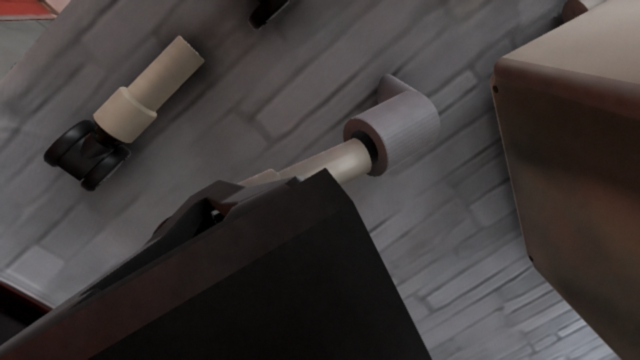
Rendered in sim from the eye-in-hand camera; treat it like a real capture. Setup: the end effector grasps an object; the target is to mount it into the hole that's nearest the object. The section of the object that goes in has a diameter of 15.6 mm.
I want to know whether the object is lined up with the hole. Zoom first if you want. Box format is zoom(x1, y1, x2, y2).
zoom(310, 100, 410, 200)
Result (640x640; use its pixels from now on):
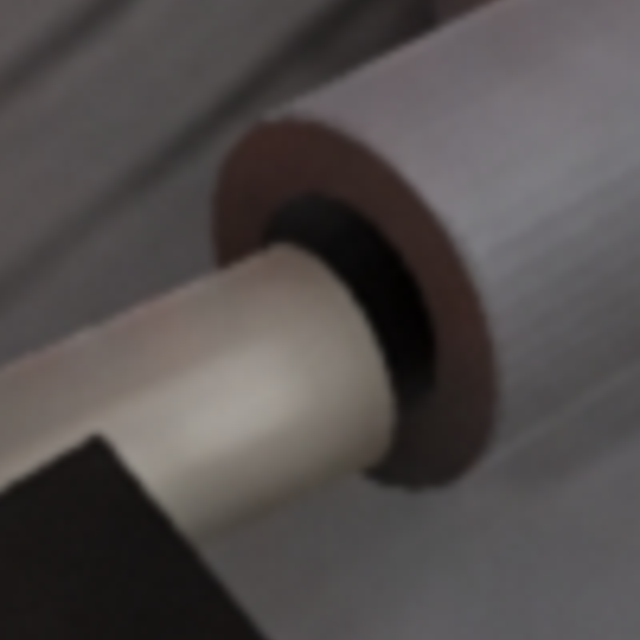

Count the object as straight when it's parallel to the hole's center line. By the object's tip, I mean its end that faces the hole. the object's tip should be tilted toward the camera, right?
no

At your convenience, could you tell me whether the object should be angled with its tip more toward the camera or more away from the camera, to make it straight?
Away

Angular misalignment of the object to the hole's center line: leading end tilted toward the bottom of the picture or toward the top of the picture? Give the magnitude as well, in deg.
Down, 5°

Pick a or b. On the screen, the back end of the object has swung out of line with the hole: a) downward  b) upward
b
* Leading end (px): (330, 353)
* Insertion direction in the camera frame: [0.78, -0.45, 0.42]
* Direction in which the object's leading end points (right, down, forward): [0.88, -0.41, 0.25]
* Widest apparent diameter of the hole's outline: 251 px
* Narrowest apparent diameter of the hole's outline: 143 px
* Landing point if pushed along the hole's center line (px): (349, 342)
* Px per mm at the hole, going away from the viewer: 8.7
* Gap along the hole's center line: 2 mm

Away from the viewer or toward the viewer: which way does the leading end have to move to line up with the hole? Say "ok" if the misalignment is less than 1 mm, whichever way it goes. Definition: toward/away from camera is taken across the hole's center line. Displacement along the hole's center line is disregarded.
Toward

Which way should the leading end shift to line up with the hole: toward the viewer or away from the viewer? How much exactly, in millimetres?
Toward, 2 mm
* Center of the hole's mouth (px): (345, 309)
